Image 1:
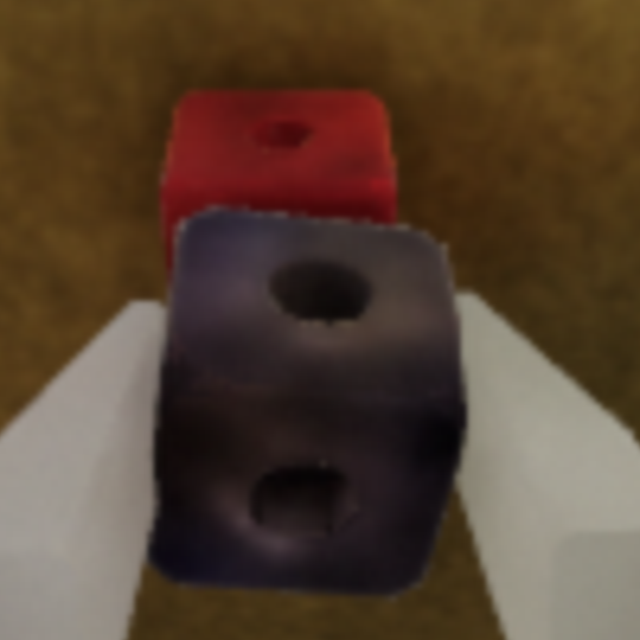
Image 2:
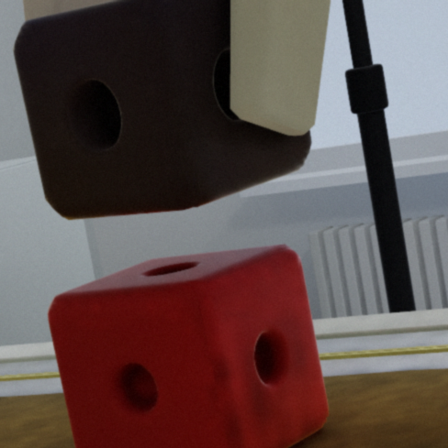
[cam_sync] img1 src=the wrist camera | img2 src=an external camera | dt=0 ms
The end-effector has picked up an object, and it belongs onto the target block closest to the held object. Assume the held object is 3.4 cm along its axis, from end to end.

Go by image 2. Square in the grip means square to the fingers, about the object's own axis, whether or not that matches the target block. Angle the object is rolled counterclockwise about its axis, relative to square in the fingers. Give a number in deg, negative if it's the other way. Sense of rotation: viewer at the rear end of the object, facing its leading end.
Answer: -9
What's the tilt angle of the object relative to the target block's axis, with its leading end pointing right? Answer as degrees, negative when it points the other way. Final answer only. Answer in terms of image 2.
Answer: +1
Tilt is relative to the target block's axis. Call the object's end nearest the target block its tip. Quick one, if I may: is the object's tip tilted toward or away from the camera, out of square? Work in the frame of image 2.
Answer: Away
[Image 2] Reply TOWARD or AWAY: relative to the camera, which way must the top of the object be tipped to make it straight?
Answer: AWAY
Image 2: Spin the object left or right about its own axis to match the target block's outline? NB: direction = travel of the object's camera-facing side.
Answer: right
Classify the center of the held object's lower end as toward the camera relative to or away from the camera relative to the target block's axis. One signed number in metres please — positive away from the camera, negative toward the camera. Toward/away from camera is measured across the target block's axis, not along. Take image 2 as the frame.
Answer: +0.0017
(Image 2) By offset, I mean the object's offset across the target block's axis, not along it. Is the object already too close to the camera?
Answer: No
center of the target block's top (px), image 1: [281, 288]
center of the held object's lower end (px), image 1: [298, 314]
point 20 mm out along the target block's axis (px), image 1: [281, 375]
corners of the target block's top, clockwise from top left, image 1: [163, 194], [394, 191], [386, 373], [178, 376]
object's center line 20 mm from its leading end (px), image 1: [301, 415]
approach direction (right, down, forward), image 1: [-0.06, -0.55, 0.83]
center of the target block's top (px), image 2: [171, 267]
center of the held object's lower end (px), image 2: [182, 195]
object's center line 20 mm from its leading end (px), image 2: [159, 79]
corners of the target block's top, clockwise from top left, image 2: [42, 294], [149, 255], [299, 240], [197, 281]
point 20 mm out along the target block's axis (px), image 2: [150, 152]
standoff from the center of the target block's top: 0.0117 m
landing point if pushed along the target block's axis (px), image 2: [194, 262]
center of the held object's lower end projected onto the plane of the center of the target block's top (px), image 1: [297, 267]
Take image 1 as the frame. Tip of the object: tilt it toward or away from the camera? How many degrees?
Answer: Away, 2°
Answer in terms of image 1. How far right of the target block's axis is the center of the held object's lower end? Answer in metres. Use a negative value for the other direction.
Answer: +0.0023
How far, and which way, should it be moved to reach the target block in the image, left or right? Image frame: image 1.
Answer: 2.3 mm left
